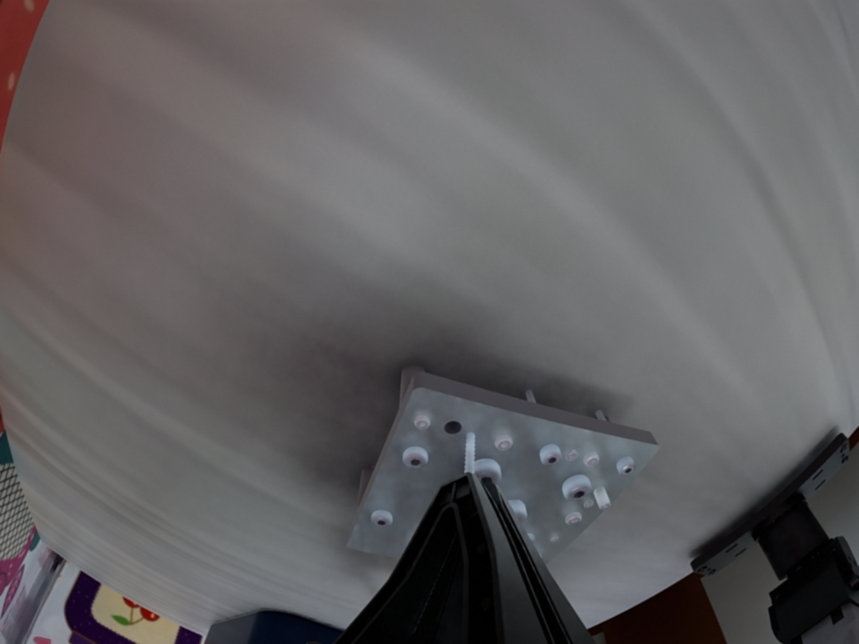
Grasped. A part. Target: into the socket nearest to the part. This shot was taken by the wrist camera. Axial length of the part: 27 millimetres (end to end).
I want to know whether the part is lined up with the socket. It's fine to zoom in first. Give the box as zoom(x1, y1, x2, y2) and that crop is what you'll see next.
zoom(400, 390, 500, 490)
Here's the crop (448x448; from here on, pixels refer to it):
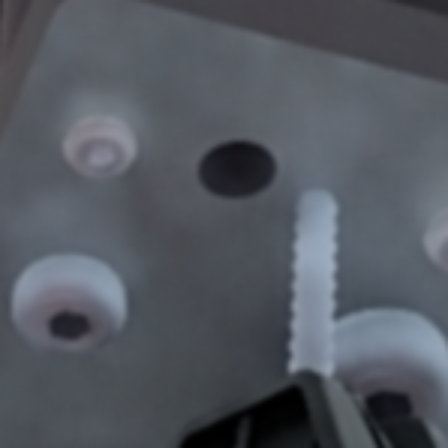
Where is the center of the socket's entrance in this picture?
(237, 170)
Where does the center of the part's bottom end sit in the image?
(316, 200)
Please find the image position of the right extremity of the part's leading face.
(337, 200)
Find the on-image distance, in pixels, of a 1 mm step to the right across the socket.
12.8
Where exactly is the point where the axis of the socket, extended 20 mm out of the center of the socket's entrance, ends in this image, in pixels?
(255, 363)
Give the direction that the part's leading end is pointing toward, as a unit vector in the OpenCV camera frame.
[0.10, -0.55, 0.83]
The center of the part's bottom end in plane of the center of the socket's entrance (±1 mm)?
Yes
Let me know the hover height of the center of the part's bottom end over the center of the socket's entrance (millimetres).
0 mm
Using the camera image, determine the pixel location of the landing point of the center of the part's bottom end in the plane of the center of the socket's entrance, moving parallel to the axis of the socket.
(316, 197)
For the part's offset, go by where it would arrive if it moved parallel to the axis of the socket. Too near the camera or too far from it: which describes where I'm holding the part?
Too far from it.
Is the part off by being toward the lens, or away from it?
Away from the lens, 4 mm.
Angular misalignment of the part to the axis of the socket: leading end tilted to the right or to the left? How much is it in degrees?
Right, 7.4°
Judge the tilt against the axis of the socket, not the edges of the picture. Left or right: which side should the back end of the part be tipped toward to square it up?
Right
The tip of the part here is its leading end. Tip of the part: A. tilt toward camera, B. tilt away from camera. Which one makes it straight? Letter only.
B
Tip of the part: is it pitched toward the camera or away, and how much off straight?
Toward, 4.5°
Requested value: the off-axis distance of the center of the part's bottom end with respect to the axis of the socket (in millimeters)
7 mm
